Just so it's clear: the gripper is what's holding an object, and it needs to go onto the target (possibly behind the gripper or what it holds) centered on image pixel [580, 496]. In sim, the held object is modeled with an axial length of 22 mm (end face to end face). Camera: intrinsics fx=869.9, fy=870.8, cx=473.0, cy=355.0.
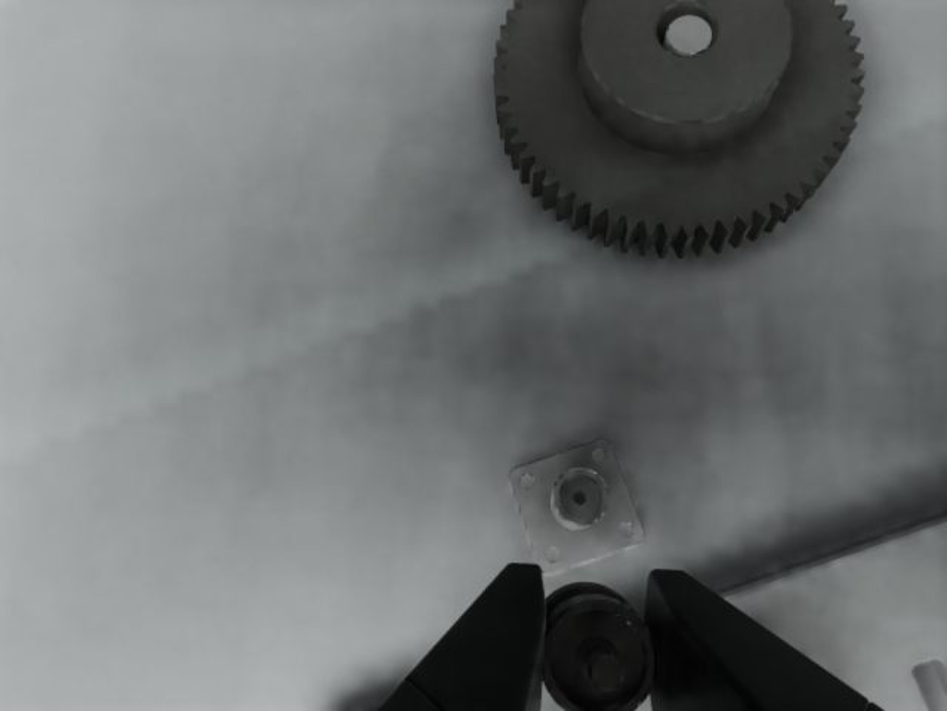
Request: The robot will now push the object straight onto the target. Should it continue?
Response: No. Swing the object's rear end 3° left and 5° up in the image, pivoting on its bottom. Move the object 19.2 mm up in the image. Then guide it straight on.
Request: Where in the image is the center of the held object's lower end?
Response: (585, 639)
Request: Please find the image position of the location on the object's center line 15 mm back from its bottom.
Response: (598, 660)
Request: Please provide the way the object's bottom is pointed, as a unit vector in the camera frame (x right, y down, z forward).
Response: [0.03, 0.16, 0.99]
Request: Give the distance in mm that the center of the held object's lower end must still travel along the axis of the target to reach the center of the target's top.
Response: Hard to tell when looking along the axis: probably 0 to 9 mm. A side view would settle it.
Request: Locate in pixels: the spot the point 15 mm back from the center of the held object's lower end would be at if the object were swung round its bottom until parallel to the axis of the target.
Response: (592, 647)
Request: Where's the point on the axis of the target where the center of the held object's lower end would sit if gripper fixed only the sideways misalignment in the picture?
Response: (583, 491)
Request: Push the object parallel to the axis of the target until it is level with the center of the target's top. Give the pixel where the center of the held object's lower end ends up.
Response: (582, 635)
